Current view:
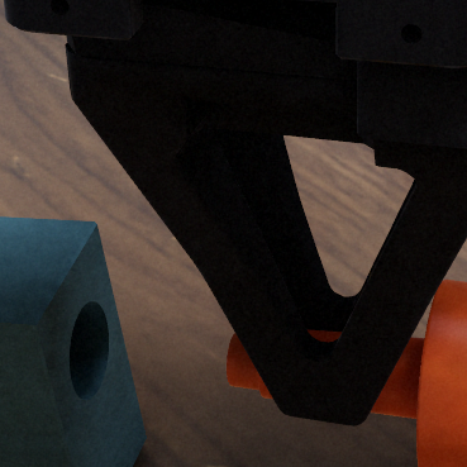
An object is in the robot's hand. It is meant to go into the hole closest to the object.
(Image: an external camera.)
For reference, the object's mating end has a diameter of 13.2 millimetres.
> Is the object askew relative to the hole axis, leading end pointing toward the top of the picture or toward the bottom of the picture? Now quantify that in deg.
up, 1°
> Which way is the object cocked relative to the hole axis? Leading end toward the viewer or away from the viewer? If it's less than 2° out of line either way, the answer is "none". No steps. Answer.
toward
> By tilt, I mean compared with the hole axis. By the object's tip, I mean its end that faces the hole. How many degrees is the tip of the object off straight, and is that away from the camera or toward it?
4°, toward the camera
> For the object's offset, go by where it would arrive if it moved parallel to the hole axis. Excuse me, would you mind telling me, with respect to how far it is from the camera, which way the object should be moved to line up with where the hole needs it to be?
Farther from the camera
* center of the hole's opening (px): (89, 350)
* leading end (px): (233, 358)
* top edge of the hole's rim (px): (93, 301)
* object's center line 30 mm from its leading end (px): (405, 377)
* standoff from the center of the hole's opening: 31.5 mm
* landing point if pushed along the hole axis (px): (67, 345)
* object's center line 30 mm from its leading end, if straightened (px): (403, 372)
